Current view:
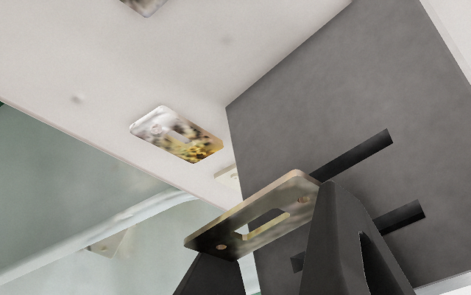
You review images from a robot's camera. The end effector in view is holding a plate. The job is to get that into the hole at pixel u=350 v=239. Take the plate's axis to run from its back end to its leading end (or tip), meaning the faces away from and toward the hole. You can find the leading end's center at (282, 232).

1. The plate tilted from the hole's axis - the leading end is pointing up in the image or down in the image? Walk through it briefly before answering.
Leading end at (282, 232)
20 mm back along its center line: (234, 211)
If it were straight, that would be at (234, 223)
The difference has a component of 11.6 px up in the image
At about 3.72 px/mm, that's 11.6 / 3.72 = 3.1 mm
Its back end leans asin(3.1 / 20) = 9° that way, so its leading end points down in the image
Final answer: down
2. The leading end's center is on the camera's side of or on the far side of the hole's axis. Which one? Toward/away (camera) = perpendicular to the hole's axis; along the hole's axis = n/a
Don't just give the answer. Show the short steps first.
Leading end at (282, 232), hole at (350, 239)
Gap along the axis ≈ 21.4 mm
Pushed straight in, it lands at (324, 240)
Its miss has a component of 24.9 px away from the camera
Scale that way ≈ 2.63 px/mm
Offset = 24.9 / 2.63 = 9.5 mm
Final answer: far side
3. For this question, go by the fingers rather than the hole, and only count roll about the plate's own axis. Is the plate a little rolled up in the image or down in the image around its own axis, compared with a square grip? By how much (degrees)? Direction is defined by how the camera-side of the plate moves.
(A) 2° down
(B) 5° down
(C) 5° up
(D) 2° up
D
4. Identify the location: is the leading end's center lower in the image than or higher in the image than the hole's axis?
lower
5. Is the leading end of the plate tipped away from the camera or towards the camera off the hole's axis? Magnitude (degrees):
towards, 4°
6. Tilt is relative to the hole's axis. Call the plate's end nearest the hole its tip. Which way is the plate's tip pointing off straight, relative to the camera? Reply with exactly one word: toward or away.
toward
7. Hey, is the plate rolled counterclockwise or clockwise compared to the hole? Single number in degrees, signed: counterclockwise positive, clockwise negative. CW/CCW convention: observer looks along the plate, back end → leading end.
2
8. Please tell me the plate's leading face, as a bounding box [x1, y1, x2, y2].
[231, 195, 346, 263]
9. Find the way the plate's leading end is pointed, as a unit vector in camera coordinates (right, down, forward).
[0.73, 0.40, 0.56]
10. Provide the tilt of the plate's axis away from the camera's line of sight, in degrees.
46°
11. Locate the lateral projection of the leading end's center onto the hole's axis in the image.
(308, 231)
